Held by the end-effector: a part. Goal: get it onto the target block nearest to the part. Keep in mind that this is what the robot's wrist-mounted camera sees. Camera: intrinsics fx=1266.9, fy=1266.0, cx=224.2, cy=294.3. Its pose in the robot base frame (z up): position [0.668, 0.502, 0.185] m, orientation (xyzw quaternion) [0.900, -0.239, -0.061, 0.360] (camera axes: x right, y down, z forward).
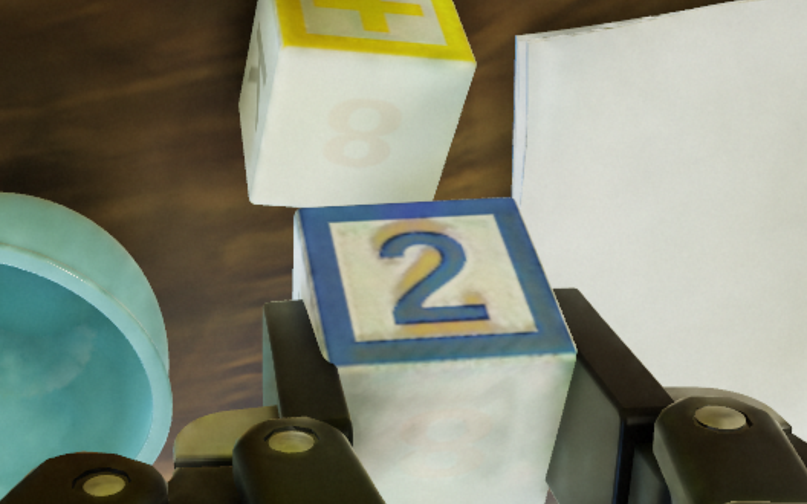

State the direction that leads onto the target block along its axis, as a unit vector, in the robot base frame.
[0.00, 0.00, -1.00]
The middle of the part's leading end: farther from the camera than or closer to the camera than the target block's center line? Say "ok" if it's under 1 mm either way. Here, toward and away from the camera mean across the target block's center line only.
Farther
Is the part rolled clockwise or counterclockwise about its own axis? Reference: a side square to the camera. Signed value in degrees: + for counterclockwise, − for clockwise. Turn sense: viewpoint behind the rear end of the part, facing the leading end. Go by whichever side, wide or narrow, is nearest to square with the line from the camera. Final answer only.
-14.4
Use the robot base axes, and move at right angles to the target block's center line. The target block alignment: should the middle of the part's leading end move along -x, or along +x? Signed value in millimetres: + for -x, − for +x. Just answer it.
-1
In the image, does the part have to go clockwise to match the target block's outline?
Yes.
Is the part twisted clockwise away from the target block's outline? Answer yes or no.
No
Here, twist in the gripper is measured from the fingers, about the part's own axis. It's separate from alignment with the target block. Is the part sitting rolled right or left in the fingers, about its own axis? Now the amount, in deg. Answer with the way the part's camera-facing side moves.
1.0° left
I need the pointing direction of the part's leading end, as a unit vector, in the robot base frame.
[-0.01, 0.00, -1.00]
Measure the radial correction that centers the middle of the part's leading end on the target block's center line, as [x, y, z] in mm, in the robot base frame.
[1.2, 6.9, 0.0]
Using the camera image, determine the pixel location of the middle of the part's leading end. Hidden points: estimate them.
(397, 282)
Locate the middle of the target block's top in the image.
(359, 137)
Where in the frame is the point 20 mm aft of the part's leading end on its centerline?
(423, 385)
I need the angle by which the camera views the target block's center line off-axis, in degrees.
36.8
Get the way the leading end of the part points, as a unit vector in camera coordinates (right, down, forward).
[-0.07, -0.67, 0.74]
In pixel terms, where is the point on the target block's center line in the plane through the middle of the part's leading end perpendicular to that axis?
(385, 247)
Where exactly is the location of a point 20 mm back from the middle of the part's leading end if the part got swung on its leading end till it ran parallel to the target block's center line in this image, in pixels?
(422, 386)
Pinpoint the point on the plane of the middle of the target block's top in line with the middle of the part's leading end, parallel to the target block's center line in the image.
(370, 172)
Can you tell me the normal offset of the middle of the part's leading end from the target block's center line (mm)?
7
